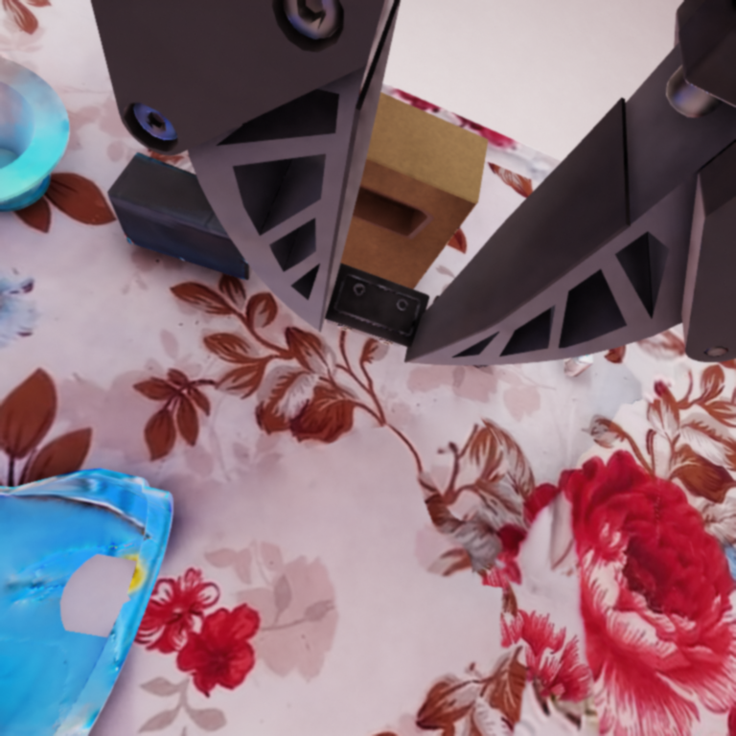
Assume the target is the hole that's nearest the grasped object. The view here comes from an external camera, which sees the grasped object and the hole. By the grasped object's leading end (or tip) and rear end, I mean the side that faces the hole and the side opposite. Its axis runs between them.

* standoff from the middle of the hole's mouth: 20.3 mm
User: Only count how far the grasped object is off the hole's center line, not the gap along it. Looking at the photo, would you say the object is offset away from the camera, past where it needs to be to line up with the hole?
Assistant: Yes
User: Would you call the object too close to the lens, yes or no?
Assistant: No
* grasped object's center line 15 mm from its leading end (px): (366, 334)
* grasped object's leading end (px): (381, 283)
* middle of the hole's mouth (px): (377, 209)
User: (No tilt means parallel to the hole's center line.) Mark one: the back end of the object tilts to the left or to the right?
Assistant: left
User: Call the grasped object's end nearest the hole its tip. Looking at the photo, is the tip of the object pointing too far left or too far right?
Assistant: It's pointing too far right.
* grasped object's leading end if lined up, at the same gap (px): (361, 267)
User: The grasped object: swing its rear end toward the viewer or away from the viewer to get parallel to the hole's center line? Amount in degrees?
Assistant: toward, 15°
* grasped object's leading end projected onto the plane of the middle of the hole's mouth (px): (395, 227)
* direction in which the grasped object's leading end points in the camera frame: [0.28, -0.95, 0.15]
